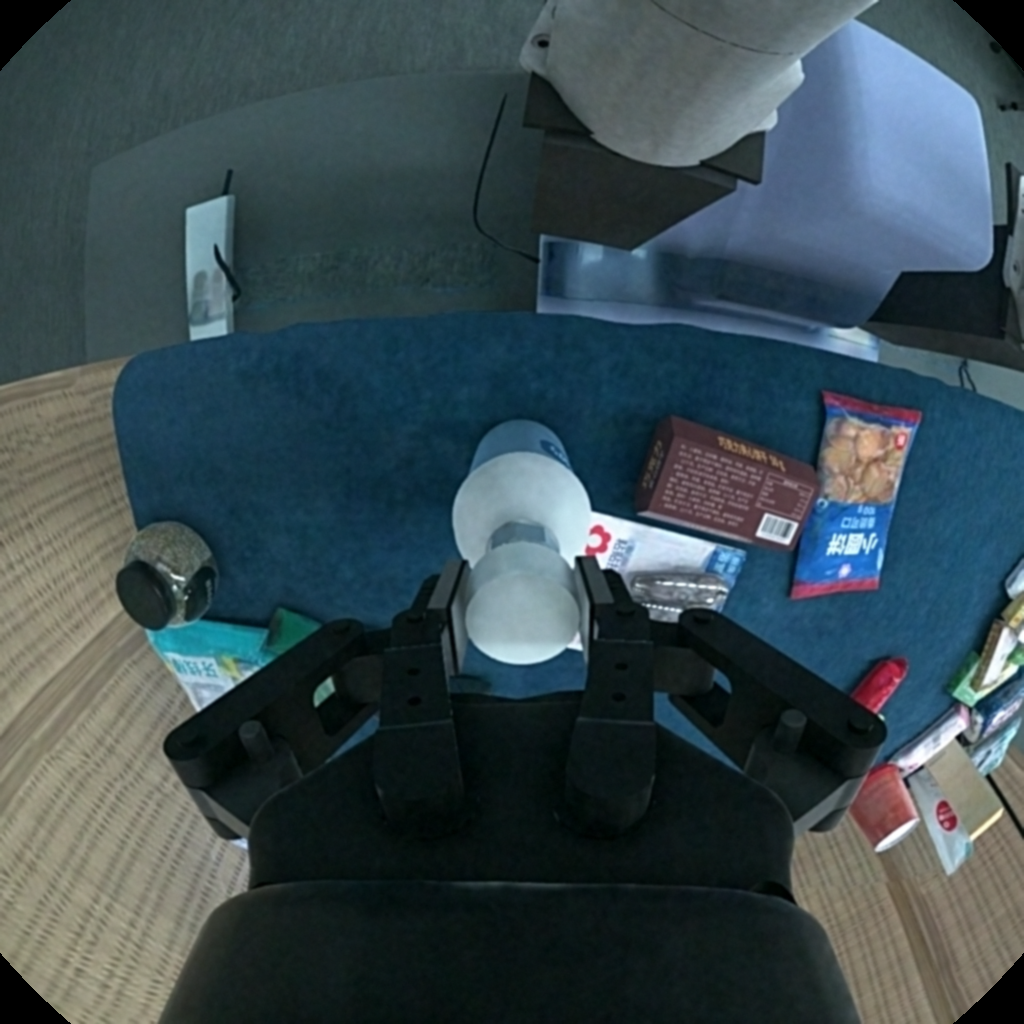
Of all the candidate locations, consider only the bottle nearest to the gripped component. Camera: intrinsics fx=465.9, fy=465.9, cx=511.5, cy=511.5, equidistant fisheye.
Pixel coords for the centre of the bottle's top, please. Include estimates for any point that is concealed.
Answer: x=522, y=570
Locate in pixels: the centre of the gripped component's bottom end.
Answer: x=522, y=590
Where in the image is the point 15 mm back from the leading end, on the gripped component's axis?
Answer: x=522, y=617
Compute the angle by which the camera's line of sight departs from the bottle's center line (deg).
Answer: 30 deg
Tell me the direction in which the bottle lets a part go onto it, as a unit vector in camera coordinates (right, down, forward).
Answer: [0.01, -0.38, 0.92]
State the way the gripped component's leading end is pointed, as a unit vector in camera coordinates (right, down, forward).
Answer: [0.00, -0.41, 0.91]
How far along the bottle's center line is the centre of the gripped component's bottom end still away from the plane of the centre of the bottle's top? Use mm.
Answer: 30 mm
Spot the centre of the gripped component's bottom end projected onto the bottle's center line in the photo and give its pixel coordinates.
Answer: x=523, y=615
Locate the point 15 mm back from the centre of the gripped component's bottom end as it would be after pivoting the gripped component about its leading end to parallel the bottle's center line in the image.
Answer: x=522, y=616
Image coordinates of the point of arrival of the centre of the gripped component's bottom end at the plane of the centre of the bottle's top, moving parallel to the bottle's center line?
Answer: x=521, y=548
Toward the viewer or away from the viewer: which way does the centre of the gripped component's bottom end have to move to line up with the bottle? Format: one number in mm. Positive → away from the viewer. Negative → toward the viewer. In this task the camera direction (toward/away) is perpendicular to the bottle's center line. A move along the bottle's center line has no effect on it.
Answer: +10
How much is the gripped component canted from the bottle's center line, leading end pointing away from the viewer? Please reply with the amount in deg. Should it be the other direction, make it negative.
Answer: -2
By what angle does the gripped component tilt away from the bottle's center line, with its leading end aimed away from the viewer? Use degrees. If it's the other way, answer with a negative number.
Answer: -2
